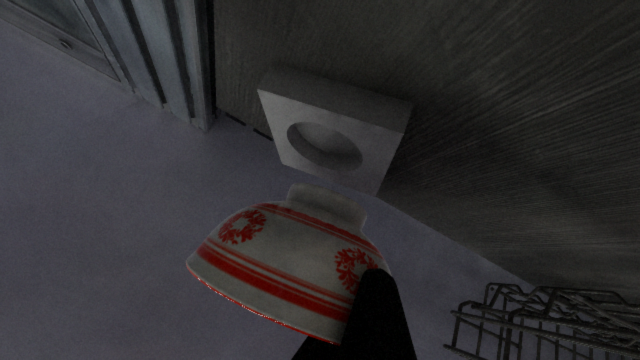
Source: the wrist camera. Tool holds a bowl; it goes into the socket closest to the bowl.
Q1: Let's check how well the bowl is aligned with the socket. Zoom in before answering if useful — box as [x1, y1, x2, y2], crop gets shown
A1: [290, 70, 540, 320]
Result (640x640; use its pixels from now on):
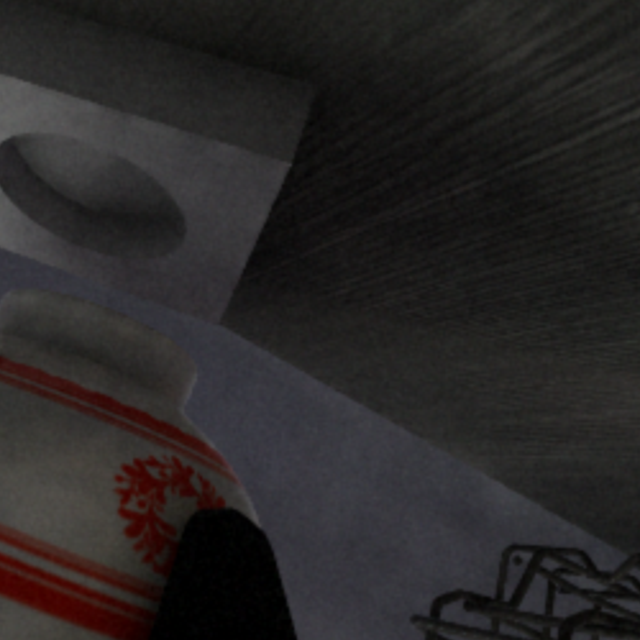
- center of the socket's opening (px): [86, 202]
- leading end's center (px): [100, 331]
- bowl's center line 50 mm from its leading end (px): [18, 541]
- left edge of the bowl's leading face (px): [5, 293]
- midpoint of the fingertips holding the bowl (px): [225, 556]
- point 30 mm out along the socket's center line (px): [39, 303]
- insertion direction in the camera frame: [0.38, -0.85, 0.37]
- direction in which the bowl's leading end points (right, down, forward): [0.37, -0.89, 0.28]
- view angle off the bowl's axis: 77°
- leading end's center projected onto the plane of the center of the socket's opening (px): [145, 225]
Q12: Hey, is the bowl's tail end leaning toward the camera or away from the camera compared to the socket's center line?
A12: away
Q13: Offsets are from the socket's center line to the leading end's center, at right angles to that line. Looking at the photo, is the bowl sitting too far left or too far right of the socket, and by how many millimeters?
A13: Too far right, 16.1 mm
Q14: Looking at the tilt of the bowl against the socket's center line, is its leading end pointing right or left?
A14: left
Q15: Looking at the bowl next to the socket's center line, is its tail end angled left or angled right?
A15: right
